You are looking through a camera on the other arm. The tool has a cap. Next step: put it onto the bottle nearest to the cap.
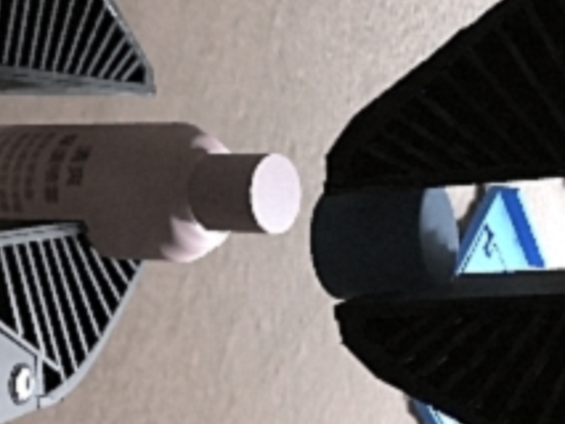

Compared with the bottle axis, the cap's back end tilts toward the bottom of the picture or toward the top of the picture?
up

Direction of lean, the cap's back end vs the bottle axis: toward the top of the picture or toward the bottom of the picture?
up

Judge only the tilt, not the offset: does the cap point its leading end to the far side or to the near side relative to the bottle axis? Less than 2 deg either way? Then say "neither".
near side

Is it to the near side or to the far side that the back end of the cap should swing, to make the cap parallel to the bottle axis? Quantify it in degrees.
near side, 8 deg

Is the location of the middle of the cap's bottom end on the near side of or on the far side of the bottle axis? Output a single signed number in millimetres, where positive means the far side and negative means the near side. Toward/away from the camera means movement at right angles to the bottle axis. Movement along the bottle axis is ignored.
-6

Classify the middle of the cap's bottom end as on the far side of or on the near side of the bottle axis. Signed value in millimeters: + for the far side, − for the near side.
-6

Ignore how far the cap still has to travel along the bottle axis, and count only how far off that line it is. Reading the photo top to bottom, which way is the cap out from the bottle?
Toward the bottom

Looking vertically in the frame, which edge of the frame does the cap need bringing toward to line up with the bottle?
The top edge

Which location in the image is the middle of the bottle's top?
x=276, y=193

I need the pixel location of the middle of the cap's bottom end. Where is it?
x=334, y=243

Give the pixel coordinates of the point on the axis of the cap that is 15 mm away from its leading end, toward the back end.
x=439, y=236

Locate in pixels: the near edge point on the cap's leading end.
x=306, y=243

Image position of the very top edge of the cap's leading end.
x=330, y=186

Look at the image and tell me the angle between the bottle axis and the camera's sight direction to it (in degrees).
52 deg

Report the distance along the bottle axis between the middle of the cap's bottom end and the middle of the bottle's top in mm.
14 mm

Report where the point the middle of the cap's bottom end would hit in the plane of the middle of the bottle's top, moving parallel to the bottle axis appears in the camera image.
x=247, y=240

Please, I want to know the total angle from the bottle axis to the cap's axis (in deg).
9 deg
